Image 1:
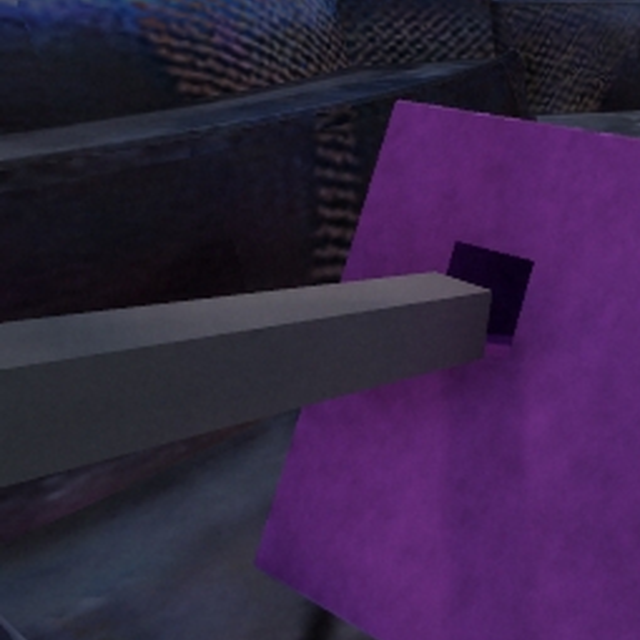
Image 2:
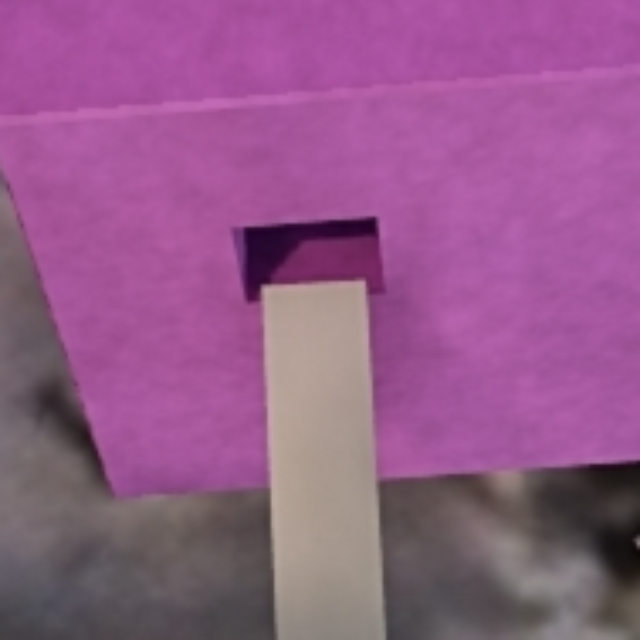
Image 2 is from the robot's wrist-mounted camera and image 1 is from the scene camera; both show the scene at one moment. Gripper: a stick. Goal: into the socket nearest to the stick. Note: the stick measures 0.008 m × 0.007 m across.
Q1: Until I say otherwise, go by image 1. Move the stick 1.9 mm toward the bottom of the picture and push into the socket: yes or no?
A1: No. That move goes the wrong way. Swing the stick's back end 12° toward the top of the picture and 2° toward the viewer, pivoting on its leading end. Shift the stick 1.9 mm toward the top of the picture. Then slide it straight in.
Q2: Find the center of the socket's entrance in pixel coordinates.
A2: (480, 297)
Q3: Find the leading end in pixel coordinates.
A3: (458, 314)
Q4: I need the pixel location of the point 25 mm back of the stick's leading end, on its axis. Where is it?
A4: (149, 372)
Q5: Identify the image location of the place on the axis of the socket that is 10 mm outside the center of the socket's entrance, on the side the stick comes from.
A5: (396, 290)
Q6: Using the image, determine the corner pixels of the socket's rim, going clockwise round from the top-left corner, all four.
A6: (455, 240), (534, 261), (507, 359), (429, 333)
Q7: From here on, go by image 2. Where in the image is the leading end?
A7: (316, 300)
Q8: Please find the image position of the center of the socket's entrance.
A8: (309, 261)
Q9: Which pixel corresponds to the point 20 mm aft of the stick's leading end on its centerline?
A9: (327, 544)
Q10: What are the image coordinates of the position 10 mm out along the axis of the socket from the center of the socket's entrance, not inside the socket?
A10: (313, 369)
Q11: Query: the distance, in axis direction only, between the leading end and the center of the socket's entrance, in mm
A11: 2.4 mm
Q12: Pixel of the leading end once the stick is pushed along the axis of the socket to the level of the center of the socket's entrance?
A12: (315, 274)
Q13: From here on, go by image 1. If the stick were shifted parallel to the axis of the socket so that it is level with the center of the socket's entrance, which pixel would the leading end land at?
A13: (477, 315)
